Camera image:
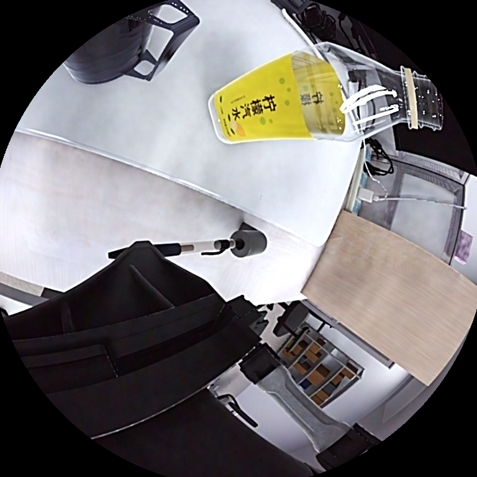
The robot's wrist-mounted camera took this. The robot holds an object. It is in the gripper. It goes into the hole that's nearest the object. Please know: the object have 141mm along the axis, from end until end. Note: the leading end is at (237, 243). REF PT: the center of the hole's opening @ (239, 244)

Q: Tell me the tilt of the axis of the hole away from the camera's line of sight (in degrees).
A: 36
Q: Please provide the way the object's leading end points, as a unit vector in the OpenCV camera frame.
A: [0.60, -0.04, 0.80]
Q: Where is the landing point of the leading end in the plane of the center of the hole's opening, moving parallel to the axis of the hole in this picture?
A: (241, 242)
